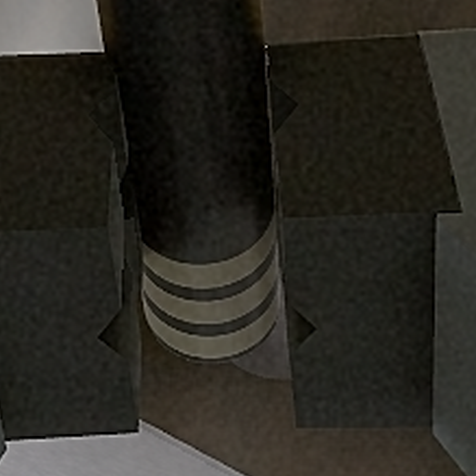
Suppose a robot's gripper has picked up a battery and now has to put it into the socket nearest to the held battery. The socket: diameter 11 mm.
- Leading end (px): [213, 312]
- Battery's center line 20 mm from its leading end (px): [193, 133]
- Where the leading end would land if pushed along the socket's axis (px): [215, 340]

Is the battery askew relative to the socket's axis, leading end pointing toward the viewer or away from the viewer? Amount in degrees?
0 degrees

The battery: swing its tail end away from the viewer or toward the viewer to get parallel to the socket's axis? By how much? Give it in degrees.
0 degrees

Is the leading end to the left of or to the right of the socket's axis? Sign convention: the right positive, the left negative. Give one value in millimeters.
-5
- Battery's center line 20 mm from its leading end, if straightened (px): [199, 133]
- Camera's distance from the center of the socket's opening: 11.7 cm

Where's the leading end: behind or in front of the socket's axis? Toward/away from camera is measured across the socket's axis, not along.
In front

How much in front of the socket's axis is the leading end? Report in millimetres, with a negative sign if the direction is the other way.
2
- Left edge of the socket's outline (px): [208, 316]
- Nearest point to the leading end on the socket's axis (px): [278, 287]
